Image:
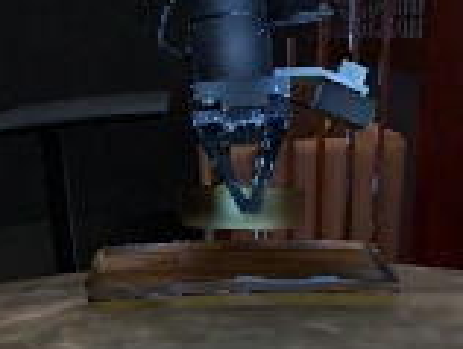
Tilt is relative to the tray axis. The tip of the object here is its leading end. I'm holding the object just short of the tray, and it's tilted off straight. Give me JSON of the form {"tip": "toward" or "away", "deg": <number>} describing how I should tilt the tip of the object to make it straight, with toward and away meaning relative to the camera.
{"tip": "away", "deg": 10}

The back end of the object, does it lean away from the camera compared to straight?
Yes

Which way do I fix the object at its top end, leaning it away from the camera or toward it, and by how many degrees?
Toward the camera, 10°
